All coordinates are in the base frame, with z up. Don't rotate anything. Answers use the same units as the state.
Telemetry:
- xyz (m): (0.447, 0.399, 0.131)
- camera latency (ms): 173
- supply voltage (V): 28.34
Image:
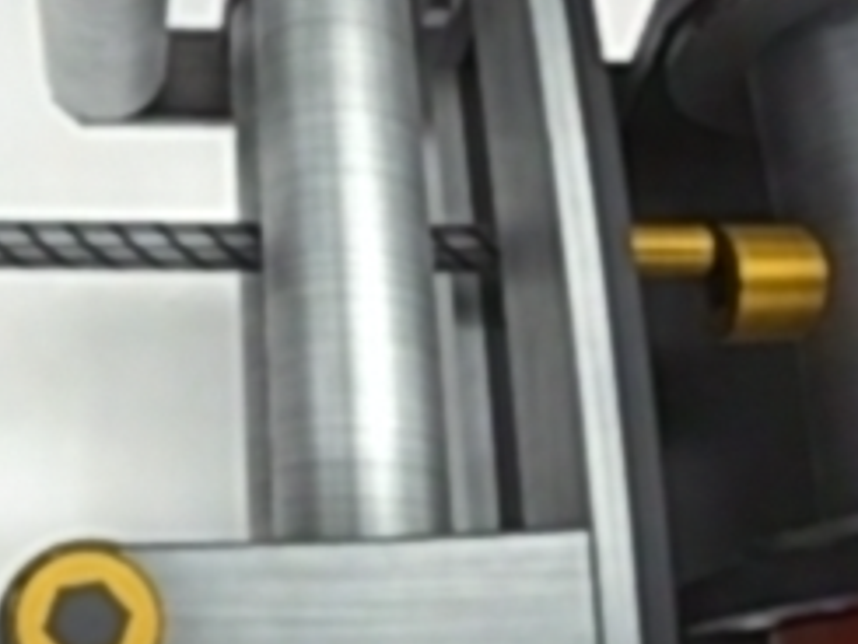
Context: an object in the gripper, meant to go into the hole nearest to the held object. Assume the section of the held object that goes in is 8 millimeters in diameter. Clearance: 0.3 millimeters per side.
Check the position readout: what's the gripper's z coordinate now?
0.131
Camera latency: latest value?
173 ms
